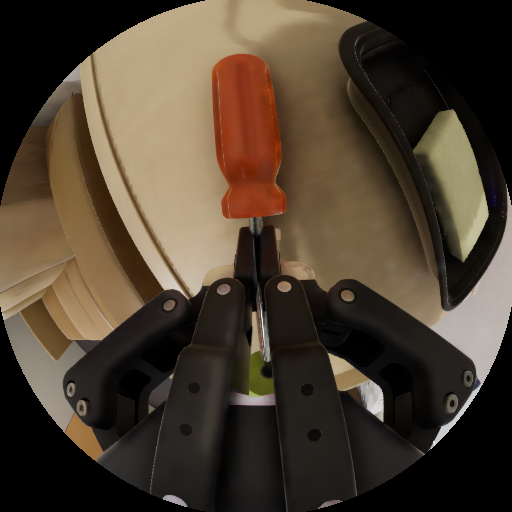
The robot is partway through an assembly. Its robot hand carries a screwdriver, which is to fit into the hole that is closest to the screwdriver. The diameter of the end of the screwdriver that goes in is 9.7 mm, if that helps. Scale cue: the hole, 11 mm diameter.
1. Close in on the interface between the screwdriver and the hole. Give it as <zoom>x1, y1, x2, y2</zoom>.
<zoom>230, 320, 330, 420</zoom>
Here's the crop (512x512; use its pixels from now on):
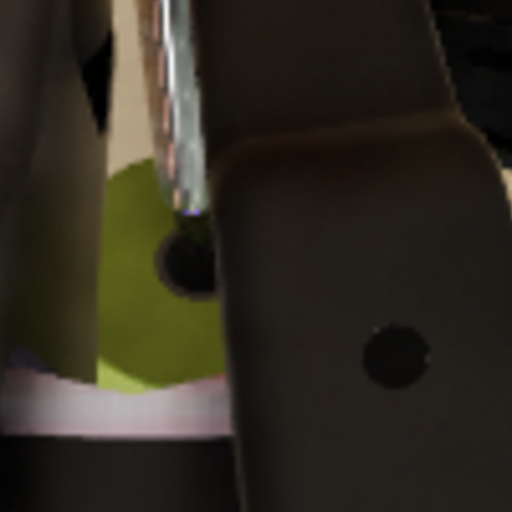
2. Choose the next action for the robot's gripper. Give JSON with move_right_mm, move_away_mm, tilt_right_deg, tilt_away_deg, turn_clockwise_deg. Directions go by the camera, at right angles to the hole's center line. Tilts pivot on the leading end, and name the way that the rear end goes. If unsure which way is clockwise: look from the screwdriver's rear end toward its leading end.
{"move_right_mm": 0.3, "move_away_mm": -2.2, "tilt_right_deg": 1, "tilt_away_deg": -8, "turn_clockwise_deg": 0}
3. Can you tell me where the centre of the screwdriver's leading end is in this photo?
(199, 242)
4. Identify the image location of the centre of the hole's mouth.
(202, 260)
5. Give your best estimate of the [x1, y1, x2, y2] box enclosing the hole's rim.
[163, 228, 242, 293]
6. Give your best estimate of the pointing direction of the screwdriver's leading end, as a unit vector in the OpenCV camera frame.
[0.10, 0.95, 0.29]
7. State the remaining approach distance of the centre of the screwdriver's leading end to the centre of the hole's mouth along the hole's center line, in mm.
1.7 mm
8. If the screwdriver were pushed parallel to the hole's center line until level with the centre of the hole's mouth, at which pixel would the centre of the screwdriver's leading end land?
(200, 247)
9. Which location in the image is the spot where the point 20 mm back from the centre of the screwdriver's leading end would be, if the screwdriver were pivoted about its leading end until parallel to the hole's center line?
(195, 167)
